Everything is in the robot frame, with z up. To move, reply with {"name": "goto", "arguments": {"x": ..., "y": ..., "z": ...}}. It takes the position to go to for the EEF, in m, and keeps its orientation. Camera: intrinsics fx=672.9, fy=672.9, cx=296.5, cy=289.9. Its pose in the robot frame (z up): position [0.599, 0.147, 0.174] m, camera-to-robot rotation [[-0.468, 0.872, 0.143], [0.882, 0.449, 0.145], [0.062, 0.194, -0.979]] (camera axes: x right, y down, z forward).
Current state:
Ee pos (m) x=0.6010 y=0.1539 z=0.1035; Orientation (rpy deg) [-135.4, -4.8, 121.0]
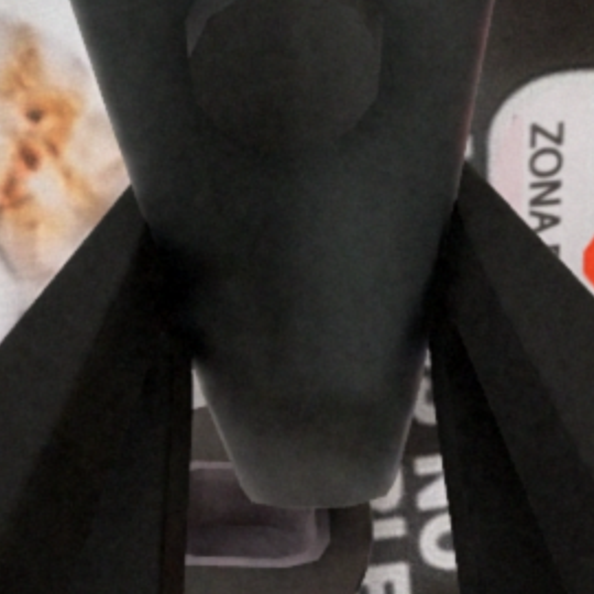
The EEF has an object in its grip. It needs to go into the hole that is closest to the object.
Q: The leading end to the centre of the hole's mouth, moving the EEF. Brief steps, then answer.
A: Now at x=0.6010 y=0.1539 z=0.1035
Move by x=0.0109 y=-0.0097 z=0.0006
x: 0.6010 + 0.0109 = 0.6119
y: 0.1539 - 0.0097 = 0.1442
z: 0.1035 + 0.0006 = 0.1041
So: {"name": "goto", "arguments": {"x": 0.6119, "y": 0.1442, "z": 0.1041}}

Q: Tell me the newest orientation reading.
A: [-135.4, -4.8, 121.0]
